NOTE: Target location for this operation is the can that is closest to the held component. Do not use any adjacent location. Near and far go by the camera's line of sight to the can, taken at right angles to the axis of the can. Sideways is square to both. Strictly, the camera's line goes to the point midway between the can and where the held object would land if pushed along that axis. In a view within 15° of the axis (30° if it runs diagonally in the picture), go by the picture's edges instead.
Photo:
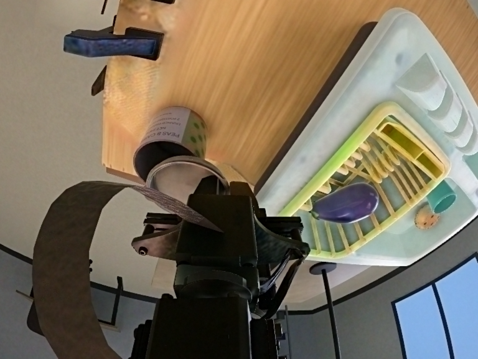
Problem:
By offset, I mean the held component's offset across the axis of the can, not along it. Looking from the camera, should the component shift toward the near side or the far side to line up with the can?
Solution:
Far side

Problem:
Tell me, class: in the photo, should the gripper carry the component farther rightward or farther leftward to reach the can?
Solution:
It should carry it farther leftward.

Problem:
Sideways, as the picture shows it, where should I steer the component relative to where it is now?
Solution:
Further left

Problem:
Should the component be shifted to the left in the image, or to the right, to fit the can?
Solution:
It should be shifted to the left.
